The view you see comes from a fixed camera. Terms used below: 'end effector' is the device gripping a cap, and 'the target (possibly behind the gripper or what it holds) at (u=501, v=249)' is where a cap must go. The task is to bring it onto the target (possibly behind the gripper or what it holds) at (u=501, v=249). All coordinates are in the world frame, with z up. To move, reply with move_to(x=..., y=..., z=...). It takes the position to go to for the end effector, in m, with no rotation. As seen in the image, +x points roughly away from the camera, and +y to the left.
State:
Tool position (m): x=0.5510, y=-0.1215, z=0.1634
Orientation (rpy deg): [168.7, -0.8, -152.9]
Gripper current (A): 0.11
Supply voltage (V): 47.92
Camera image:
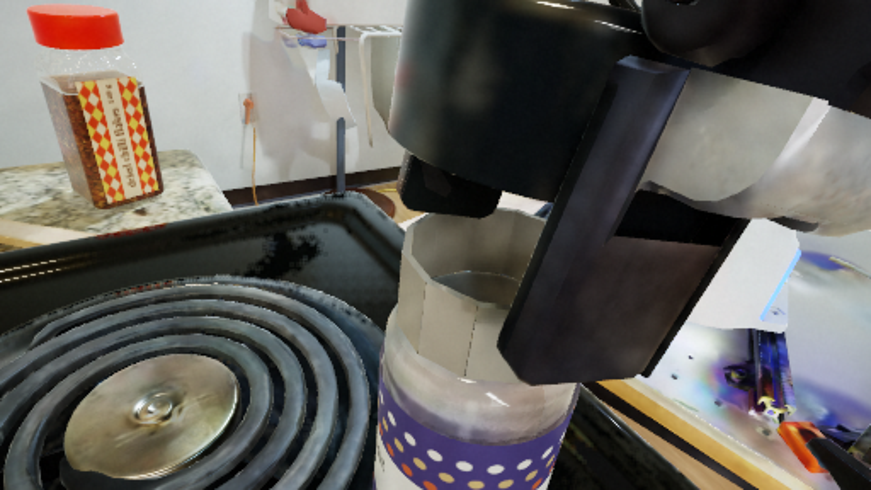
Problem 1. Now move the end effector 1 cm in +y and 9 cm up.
move_to(x=0.5510, y=-0.1115, z=0.2534)
